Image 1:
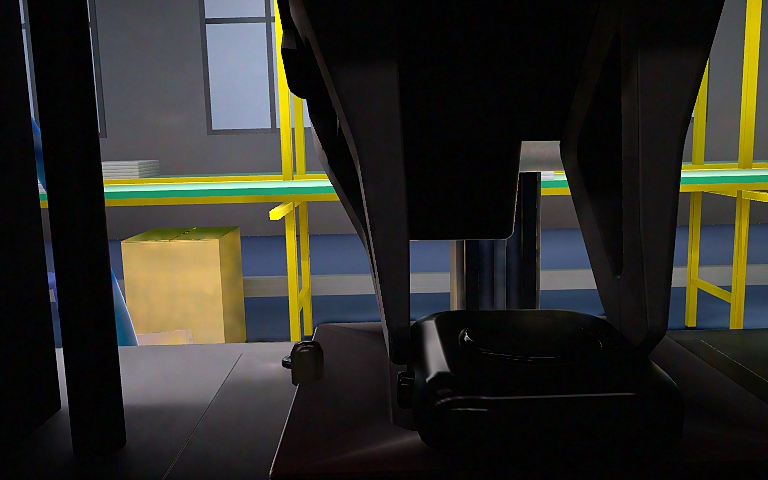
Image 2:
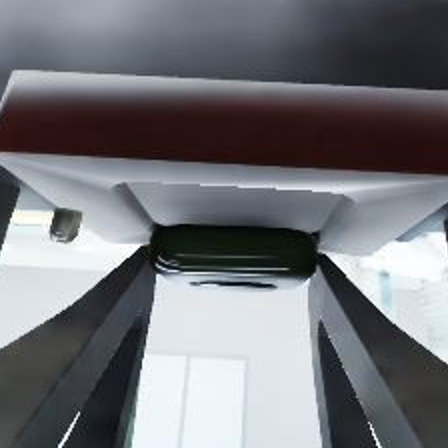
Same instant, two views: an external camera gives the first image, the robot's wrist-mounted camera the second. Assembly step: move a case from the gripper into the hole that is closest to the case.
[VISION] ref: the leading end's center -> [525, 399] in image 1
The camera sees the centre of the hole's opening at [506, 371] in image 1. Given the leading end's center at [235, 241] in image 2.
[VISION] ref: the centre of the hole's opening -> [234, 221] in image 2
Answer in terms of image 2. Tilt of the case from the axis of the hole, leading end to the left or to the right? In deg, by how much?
Left, 1 degree

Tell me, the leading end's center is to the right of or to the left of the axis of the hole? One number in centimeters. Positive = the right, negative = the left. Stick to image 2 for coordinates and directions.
0.05

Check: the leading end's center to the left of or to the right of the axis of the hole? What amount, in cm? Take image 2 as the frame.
Right, 0.05 cm

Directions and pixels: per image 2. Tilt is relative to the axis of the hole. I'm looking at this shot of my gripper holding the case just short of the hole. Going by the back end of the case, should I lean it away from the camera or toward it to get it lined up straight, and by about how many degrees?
Toward the camera, 2°

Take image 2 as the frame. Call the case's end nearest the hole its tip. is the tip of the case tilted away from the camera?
no

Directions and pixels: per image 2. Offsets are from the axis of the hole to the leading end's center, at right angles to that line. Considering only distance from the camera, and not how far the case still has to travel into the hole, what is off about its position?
It is too far from the camera

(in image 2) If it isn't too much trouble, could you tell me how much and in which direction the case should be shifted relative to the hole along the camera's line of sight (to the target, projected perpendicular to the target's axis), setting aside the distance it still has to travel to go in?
16.9 mm toward the camera
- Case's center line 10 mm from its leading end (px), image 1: [527, 342]
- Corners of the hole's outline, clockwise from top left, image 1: [381, 335], [588, 329], [693, 424], [384, 433]
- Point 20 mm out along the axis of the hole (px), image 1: [506, 269]
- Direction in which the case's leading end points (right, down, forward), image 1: [0.01, 0.98, 0.18]
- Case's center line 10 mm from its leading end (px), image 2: [233, 283]
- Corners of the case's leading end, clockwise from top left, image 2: [145, 221], [321, 227], [299, 255], [174, 251]
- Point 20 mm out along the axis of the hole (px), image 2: [228, 319]
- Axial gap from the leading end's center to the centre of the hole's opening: 0.12 cm
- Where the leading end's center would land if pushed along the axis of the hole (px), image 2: [235, 236]
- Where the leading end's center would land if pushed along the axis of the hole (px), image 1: [525, 406]
